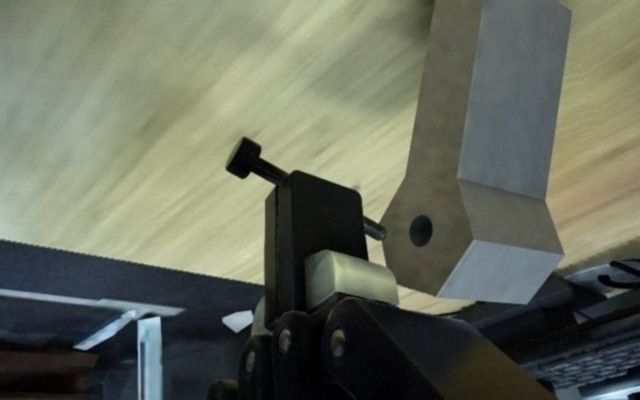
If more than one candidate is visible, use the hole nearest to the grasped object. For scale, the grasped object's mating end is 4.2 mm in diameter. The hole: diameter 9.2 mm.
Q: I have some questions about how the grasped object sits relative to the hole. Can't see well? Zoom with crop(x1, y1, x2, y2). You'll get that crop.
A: crop(330, 180, 450, 300)
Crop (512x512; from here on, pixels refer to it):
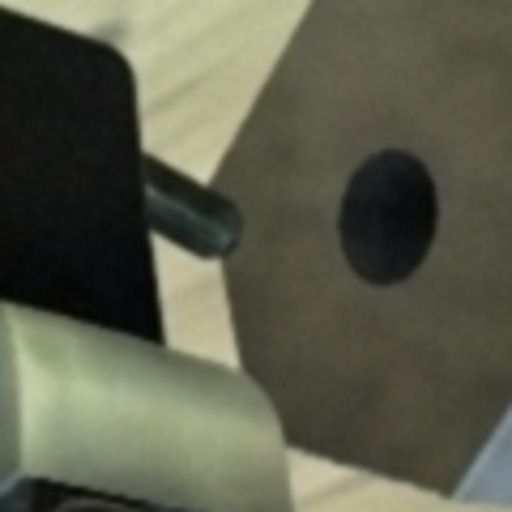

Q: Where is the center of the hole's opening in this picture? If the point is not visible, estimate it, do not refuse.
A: (387, 217)

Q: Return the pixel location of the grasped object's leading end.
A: (229, 236)

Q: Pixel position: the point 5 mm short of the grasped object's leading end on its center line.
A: (167, 202)

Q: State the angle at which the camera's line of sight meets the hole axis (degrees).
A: 46°

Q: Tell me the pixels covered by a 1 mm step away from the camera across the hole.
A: 10.6

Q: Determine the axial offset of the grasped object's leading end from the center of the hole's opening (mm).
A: 11 mm

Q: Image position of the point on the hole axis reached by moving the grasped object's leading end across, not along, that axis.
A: (258, 195)

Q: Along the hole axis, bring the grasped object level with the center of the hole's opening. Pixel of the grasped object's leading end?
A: (357, 256)

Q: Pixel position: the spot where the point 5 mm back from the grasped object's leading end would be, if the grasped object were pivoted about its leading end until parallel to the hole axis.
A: (169, 227)

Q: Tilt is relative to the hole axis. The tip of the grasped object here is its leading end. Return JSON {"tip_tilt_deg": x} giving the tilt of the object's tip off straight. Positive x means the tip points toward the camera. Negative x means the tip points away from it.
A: {"tip_tilt_deg": 12}

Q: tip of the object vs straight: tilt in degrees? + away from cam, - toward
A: -12°

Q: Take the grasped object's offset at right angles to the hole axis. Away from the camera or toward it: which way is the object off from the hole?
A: away

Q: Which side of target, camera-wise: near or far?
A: Far.

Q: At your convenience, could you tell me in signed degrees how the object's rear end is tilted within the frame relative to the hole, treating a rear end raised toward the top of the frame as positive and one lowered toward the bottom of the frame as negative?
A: +18°

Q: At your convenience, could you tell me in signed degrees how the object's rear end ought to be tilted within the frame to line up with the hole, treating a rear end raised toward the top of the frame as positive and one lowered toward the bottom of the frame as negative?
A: -18°
